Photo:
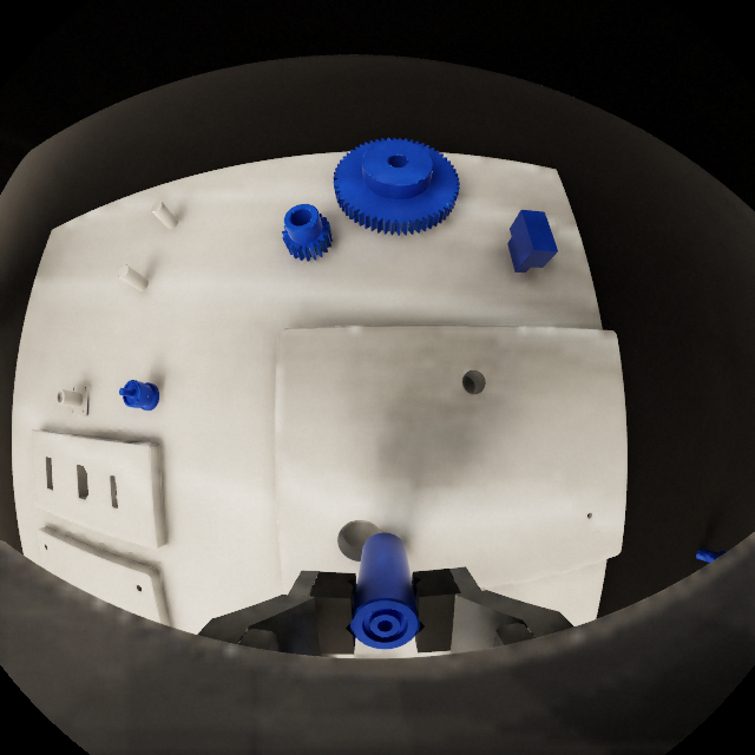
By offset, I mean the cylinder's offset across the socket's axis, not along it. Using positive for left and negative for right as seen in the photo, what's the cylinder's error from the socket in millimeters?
-9 mm
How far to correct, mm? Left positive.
9 mm
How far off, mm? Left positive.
-9 mm
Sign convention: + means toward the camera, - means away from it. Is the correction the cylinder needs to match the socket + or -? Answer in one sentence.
The correction is +.
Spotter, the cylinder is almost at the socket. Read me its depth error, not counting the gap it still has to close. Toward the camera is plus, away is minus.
-4 mm
